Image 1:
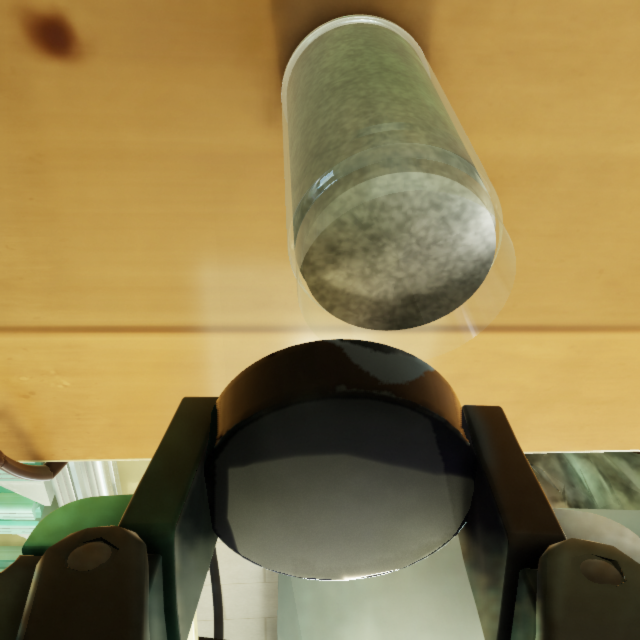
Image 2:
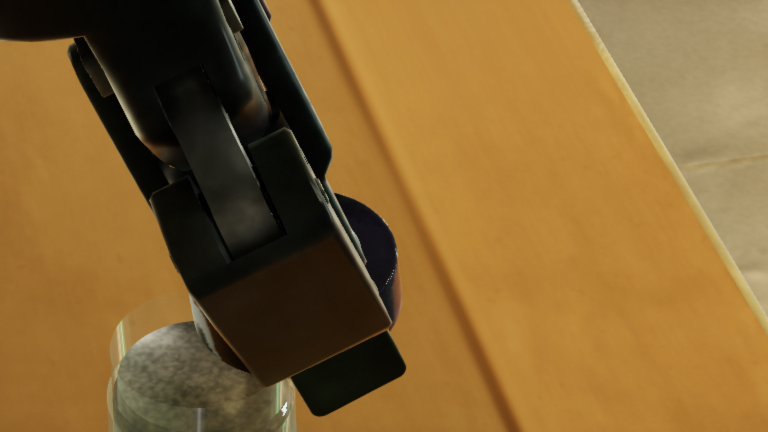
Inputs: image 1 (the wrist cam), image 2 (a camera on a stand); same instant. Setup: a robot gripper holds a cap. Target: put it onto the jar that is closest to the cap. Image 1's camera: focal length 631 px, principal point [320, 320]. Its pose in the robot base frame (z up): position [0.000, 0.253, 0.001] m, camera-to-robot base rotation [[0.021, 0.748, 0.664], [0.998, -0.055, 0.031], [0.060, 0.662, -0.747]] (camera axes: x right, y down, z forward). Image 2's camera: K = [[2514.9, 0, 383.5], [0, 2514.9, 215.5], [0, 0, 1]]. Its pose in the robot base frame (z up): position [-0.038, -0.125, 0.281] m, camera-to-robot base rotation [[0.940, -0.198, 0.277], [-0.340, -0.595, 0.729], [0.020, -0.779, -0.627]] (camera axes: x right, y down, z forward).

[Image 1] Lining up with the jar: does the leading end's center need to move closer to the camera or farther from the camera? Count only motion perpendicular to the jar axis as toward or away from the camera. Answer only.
Closer
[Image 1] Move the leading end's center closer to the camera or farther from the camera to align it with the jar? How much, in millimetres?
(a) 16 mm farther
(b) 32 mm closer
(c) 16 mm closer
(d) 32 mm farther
c
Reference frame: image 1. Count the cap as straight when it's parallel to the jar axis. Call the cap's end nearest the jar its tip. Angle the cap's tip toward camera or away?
toward
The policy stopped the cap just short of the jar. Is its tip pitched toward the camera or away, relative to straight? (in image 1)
Its tip is pitched away from the camera.
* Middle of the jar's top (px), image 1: [399, 259]
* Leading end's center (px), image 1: [336, 440]
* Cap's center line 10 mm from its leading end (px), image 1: [339, 485]
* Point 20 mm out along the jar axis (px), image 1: [417, 330]
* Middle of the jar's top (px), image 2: [200, 374]
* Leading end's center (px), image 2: [297, 302]
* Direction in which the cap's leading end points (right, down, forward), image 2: [0.08, 0.73, 0.68]
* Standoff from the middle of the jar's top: 28 mm
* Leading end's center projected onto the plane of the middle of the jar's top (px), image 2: [297, 398]
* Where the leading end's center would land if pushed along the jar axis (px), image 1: [325, 333]
